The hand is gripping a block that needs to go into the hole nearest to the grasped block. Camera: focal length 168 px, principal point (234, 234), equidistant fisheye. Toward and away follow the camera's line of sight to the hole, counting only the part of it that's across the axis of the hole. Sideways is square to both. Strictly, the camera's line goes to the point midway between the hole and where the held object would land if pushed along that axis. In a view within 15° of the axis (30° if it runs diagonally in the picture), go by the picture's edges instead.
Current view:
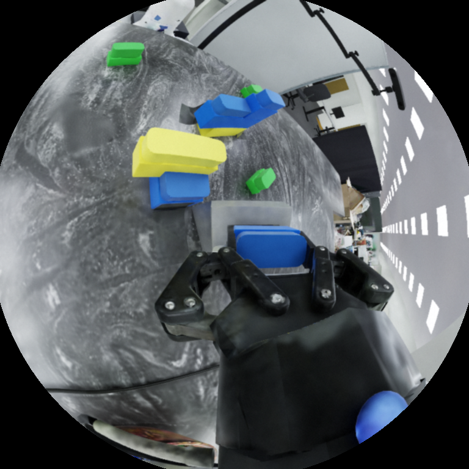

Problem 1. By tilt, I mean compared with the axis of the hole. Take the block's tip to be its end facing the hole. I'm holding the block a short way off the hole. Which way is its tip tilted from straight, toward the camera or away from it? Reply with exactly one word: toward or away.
away
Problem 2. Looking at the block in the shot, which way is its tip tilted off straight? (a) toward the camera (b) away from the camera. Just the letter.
b
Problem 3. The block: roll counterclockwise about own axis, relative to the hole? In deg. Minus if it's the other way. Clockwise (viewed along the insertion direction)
0
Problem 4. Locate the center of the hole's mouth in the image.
(253, 237)
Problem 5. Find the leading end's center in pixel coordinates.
(261, 239)
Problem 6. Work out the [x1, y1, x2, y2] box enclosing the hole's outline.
[227, 224, 279, 249]
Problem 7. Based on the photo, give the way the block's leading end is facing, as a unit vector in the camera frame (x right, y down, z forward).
[-0.02, -0.15, 0.99]
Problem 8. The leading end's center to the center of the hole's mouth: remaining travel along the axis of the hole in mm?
Hard to tell from this far: about 9 to 31 mm. A closer look would help.
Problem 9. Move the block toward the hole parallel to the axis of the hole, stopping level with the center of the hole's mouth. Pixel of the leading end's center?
(258, 234)
